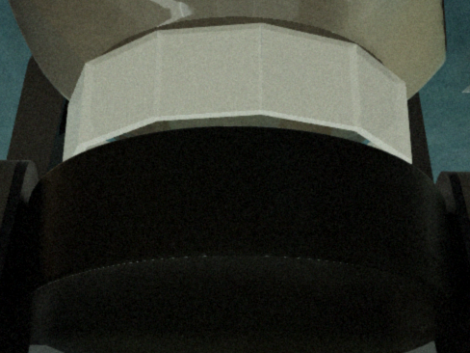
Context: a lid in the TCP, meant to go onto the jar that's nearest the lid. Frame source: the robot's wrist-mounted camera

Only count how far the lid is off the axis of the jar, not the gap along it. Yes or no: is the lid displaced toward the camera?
Yes
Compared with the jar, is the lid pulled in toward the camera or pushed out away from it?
Pulled in
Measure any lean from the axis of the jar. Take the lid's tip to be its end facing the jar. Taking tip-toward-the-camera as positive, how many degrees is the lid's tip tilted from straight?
-4 degrees
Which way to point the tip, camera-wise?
Toward the camera.
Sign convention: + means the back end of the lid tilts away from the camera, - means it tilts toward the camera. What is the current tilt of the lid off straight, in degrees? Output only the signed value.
-4
